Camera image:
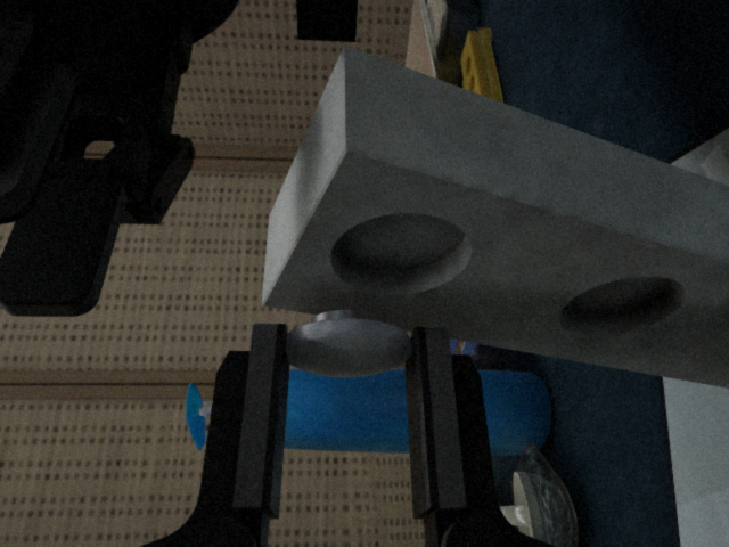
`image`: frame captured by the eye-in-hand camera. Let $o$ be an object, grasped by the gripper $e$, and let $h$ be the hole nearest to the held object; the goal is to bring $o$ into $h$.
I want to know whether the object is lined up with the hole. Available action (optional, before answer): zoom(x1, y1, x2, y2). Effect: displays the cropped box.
zoom(170, 60, 610, 500)
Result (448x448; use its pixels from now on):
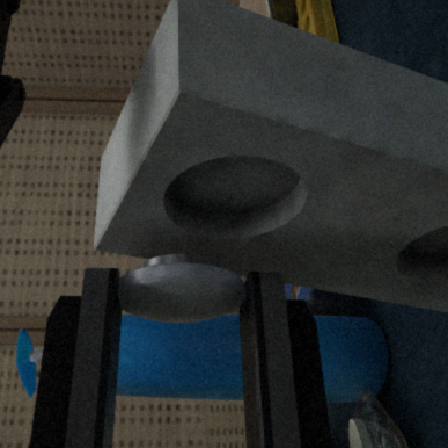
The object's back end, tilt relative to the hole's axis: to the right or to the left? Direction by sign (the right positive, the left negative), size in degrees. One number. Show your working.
Leading end at (180, 270)
10 mm back along its center line: (180, 311)
If it were straight, that would be at (180, 309)
The difference has a component of 0.6 px to the left
At about 4.44 px/mm, that's 0.6 / 4.44 = 0.1 mm
Its back end leans asin(0.1 / 10) = 1° that way, so its leading end points to the right
So: -1
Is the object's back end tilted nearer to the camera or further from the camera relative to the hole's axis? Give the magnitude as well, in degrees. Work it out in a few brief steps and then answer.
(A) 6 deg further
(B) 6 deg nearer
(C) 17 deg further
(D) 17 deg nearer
If it were straight, the object would be seen about 62° from end-on
It's seen about 68° from end-on
Its back end leans 68 - 62 = 6° further from the camera, so its leading end points nearer to the camera
So: A
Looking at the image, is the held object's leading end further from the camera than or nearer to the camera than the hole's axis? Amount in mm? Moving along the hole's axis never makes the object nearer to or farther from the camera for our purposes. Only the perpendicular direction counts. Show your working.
Leading end at (180, 270), hole at (234, 201)
Gap along the axis ≈ 6.7 mm
Pushed straight in, it lands at (179, 245)
Its miss has a component of 41.2 px further from the camera
Scale that way ≈ 2.36 px/mm
Offset = 41.2 / 2.36 = 17.5 mm
So: further, 17.5 mm
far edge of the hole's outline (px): (233, 238)
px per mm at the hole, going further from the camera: 2.7
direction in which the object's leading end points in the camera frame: [-0.02, -0.89, 0.46]
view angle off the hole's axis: 55 deg
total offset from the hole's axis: 21.7 mm
